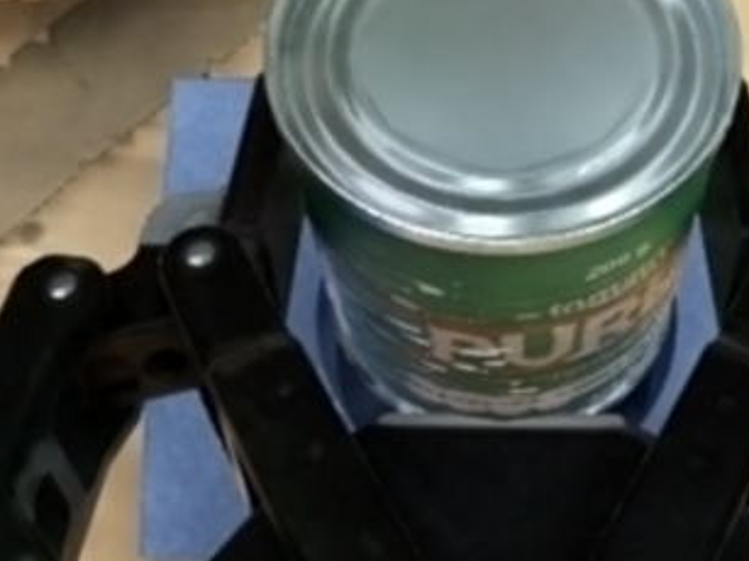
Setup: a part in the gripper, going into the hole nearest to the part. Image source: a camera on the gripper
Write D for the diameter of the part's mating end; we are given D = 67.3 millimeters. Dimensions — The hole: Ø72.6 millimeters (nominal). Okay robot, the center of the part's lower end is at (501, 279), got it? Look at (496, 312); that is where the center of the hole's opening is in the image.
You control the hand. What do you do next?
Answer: Tilt the part's upper end 10° toward the camera, pivoting on its lower end. Move the part 5 mm toward the camera. Then guide it straight in.
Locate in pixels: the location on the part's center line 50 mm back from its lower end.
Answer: (502, 135)
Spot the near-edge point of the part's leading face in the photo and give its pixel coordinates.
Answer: (492, 443)
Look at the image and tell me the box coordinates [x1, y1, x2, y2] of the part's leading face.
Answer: [329, 137, 671, 442]
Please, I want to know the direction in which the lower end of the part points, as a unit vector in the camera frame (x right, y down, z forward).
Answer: [-0.04, 0.51, 0.86]
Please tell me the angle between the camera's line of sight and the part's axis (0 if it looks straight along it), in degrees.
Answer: 27°
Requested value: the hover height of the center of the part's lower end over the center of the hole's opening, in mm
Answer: 7 mm
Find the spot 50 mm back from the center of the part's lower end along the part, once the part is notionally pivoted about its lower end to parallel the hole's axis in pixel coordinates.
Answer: (506, 184)
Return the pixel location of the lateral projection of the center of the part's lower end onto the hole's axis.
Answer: (497, 303)
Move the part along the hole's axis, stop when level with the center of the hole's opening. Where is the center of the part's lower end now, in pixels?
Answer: (500, 289)
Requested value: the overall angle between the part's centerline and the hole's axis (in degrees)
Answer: 10°
